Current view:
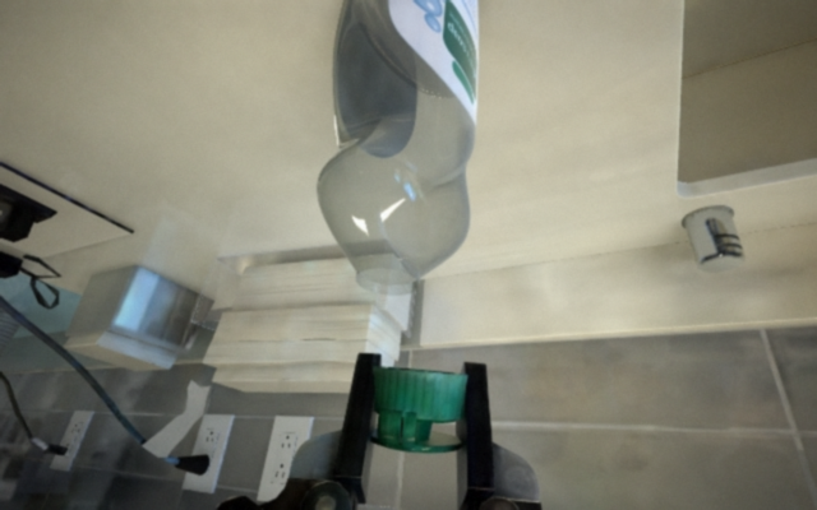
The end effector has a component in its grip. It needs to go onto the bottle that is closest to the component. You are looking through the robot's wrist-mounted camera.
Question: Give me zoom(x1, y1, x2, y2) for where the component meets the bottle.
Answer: zoom(280, 150, 590, 460)
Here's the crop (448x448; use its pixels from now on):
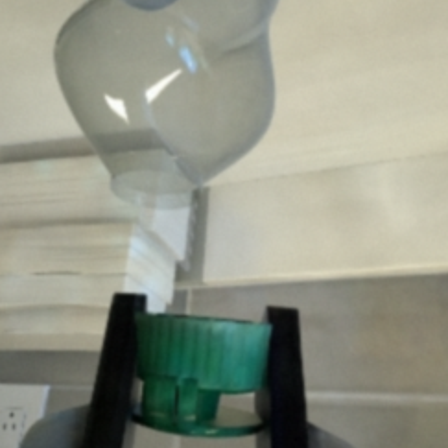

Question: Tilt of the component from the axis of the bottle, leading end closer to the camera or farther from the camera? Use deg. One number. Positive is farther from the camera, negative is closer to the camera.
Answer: -14.0

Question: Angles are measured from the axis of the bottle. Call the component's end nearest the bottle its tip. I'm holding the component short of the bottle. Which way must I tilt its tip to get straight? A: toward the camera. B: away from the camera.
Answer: B
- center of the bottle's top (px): (157, 176)
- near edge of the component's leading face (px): (207, 319)

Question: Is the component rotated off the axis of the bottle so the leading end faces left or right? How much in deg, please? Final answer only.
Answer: 0.5 degrees left

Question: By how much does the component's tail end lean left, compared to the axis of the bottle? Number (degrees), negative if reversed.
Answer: -0.5
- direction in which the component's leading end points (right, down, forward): [0.09, -0.96, 0.25]
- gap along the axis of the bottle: 36.1 mm
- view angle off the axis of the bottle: 64.3 degrees

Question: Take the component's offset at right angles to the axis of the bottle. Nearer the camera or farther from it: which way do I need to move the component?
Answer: Farther from it.
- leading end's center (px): (203, 317)
